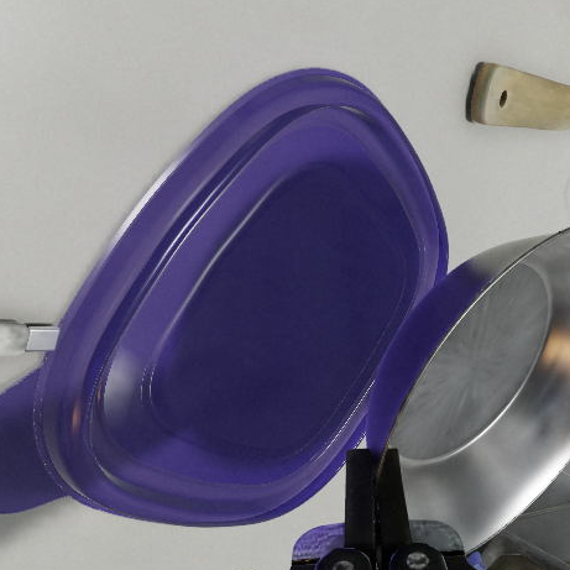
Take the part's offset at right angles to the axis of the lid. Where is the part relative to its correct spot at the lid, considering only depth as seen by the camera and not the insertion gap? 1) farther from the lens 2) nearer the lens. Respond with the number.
1
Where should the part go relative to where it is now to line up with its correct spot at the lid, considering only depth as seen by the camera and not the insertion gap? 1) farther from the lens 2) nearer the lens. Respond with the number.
2
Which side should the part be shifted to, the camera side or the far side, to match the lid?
The camera side, 12.6 mm.
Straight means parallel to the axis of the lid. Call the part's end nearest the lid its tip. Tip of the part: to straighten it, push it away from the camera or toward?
Toward
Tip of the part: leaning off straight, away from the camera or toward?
Away
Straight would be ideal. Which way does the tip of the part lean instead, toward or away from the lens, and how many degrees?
Away from the lens, 10.1°
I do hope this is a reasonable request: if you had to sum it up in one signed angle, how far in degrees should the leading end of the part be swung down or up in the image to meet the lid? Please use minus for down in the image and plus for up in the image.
-8.6°
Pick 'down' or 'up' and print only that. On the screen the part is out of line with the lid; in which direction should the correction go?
down
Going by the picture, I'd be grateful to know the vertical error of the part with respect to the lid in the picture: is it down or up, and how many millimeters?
Up, 17.6 mm
